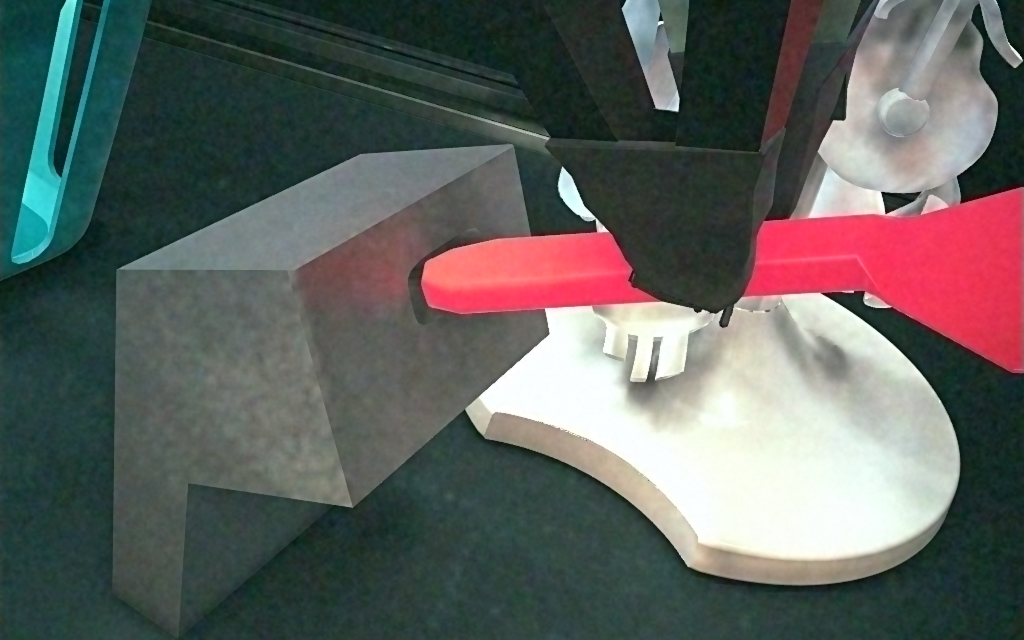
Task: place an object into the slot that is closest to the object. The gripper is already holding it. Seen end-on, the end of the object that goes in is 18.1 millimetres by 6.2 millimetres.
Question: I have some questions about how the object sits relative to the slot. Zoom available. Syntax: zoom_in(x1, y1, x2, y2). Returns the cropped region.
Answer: zoom_in(180, 70, 620, 510)
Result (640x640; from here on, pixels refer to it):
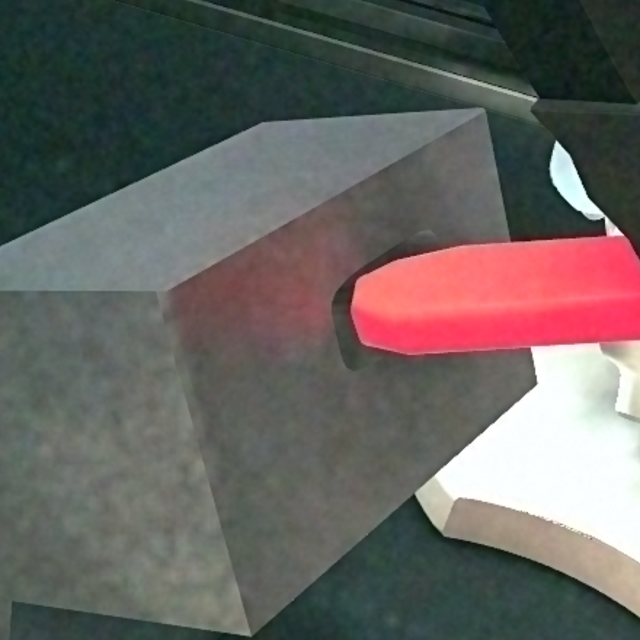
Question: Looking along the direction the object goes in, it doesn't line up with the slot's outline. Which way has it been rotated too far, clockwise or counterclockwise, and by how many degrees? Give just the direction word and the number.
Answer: counterclockwise 5.2
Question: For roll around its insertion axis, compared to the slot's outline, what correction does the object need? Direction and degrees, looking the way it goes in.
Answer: Clockwise 5.2°
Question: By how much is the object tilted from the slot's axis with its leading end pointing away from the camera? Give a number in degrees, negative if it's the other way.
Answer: +0.4
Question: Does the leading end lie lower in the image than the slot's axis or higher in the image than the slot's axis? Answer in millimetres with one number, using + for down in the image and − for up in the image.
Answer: +0.1
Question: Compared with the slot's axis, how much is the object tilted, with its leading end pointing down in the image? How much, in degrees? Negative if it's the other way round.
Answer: +1.5
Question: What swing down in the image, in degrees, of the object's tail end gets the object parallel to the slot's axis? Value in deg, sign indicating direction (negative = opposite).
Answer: +1.5
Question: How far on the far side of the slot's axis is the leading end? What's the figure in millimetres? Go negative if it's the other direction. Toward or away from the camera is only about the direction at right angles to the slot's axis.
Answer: -7.7
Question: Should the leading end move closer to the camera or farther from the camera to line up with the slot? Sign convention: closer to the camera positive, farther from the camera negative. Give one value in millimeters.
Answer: -7.7
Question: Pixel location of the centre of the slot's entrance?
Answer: (392, 299)
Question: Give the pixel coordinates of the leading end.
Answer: (369, 300)
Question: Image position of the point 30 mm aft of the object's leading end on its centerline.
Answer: (611, 294)
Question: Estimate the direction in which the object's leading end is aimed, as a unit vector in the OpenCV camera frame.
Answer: [-0.85, 0.00, 0.53]
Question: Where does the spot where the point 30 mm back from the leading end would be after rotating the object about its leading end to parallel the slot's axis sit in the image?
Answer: (612, 301)
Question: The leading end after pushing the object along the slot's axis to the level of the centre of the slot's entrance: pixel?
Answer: (353, 299)
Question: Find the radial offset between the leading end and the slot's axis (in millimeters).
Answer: 7.7 mm
